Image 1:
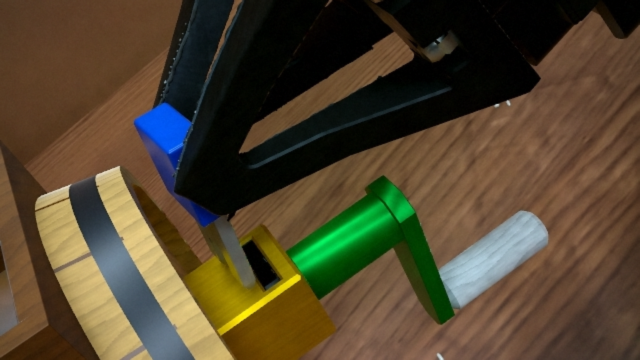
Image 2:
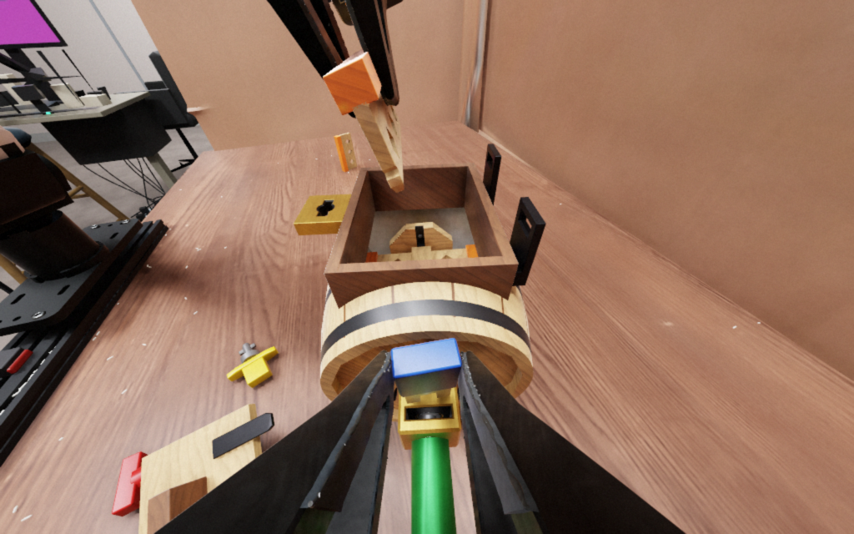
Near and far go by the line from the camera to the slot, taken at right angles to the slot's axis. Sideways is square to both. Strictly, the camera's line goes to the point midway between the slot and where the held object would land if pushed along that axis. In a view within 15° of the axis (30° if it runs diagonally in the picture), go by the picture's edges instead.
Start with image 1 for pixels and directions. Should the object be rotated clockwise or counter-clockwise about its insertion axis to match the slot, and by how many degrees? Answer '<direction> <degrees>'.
clockwise 7

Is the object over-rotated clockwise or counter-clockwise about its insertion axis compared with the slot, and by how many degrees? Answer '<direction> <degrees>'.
counter-clockwise 7

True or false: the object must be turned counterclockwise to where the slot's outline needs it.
False

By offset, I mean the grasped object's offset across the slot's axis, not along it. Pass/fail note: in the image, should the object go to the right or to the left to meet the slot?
To the right

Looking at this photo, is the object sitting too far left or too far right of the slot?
It's sitting too far left.

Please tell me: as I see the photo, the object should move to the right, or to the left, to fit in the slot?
To the right

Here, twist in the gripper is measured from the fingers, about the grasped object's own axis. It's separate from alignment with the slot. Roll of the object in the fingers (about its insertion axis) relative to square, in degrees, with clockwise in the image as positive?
-10°

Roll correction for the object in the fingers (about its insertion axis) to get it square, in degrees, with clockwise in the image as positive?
10°

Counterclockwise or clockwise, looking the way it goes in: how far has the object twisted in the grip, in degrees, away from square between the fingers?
counterclockwise, 10 degrees

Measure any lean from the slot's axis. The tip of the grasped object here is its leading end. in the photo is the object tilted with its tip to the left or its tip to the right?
left

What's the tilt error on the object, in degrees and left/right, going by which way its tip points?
8° left

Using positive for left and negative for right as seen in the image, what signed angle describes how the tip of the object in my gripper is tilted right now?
8°
